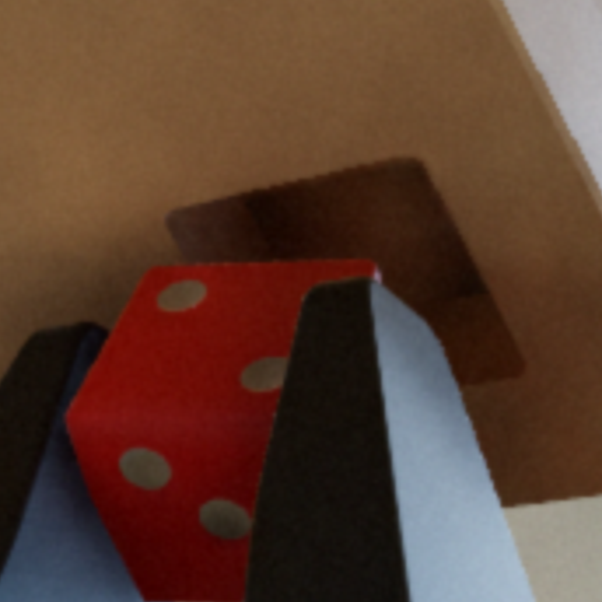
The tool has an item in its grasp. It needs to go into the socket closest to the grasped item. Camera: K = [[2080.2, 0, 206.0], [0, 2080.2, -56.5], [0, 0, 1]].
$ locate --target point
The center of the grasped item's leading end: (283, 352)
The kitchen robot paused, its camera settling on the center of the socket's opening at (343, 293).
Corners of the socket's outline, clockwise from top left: (151, 214), (415, 152), (540, 373), (279, 417)
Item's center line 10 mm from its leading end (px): (237, 460)
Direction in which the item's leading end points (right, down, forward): [0.30, -0.47, 0.83]
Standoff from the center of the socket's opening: 2 mm
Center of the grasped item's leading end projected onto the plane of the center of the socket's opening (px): (294, 325)
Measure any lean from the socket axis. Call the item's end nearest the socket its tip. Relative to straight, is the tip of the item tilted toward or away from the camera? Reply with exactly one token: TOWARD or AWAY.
AWAY
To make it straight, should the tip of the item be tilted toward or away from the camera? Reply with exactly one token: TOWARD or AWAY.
TOWARD
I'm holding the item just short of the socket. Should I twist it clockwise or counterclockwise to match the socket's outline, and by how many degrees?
Counterclockwise, 13 degrees.
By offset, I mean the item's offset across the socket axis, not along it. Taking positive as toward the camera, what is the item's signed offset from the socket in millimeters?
-4 mm
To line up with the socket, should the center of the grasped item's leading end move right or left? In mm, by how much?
Right, 2 mm
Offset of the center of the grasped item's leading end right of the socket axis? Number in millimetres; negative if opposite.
-2
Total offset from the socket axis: 5 mm
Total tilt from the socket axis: 5°
